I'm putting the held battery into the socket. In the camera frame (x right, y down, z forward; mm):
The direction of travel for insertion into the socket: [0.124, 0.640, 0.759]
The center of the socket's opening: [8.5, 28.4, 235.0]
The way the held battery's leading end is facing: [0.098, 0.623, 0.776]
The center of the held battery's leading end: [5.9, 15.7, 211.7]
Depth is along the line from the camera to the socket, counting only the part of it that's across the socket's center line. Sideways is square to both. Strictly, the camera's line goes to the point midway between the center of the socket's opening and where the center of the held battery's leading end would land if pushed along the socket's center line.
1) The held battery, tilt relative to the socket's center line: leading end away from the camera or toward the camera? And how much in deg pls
2° away

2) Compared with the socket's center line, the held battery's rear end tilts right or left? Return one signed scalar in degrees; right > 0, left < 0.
1

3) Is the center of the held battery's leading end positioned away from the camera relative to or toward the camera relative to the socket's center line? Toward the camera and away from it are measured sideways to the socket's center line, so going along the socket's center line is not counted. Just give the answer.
Toward
